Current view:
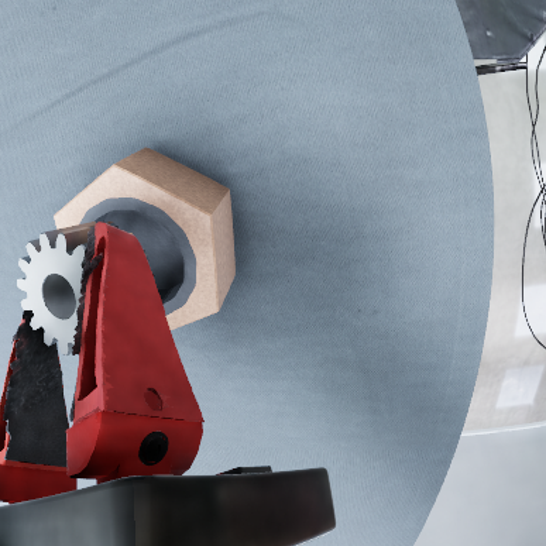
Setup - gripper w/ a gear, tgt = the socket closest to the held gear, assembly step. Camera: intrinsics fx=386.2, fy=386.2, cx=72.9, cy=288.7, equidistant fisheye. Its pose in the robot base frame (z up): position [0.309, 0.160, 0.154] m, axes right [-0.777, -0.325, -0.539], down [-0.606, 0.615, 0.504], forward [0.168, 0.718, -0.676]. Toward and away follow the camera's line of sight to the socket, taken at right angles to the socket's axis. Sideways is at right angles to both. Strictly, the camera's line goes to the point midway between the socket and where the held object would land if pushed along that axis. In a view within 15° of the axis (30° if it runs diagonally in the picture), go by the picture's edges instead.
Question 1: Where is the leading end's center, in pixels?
(106,277)
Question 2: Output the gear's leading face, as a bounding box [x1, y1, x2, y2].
[65, 221, 155, 331]
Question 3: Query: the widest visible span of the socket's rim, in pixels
110 px
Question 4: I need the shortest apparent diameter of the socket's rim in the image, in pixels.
86 px
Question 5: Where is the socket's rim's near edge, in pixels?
(165,227)
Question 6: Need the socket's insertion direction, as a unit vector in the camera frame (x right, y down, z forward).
[0.54, -0.50, 0.68]
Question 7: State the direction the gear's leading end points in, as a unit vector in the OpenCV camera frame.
[0.67, -0.26, 0.69]
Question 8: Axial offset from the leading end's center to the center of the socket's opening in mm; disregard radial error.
17.8 mm
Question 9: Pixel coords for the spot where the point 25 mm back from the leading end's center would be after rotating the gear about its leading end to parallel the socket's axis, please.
(69,314)
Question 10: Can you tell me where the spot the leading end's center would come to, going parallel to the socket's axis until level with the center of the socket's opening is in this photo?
(127,256)
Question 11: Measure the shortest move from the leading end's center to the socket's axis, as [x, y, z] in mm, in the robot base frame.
[-2.7, 0.6, 0.0]
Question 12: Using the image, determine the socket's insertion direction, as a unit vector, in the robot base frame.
[0.00, 0.00, -1.00]
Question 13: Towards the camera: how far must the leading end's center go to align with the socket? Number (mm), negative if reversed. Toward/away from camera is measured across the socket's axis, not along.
-0.2
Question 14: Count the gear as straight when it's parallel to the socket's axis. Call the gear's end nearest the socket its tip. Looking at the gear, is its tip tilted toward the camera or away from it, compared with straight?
away
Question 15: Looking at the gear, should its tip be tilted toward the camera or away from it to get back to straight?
toward
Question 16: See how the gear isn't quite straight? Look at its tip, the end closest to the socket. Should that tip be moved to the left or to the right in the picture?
Left
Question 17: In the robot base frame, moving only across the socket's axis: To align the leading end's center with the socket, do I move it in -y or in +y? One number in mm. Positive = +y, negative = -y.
0.6
